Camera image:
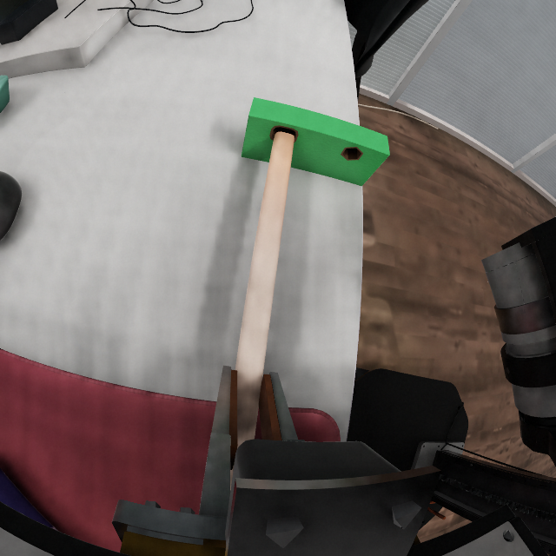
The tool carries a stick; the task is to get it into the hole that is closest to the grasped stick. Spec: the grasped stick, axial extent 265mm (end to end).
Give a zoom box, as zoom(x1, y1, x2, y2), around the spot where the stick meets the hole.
zoom(230, 110, 330, 210)
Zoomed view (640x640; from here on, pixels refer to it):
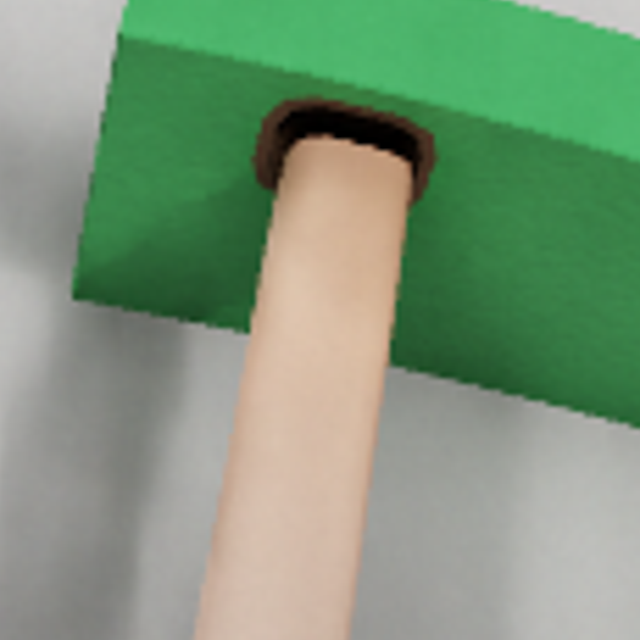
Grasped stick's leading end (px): (345, 180)
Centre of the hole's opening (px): (343, 158)
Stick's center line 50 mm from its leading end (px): (281, 566)
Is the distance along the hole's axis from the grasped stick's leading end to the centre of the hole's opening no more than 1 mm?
Yes
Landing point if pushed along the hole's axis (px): (345, 177)
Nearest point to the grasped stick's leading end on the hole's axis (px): (343, 162)
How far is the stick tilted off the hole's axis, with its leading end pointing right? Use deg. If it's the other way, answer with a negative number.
1
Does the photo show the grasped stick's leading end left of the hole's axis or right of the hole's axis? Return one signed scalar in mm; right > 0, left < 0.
0.5
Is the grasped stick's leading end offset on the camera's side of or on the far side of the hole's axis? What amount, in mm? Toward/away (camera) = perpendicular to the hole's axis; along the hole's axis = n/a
Far side, 2.8 mm
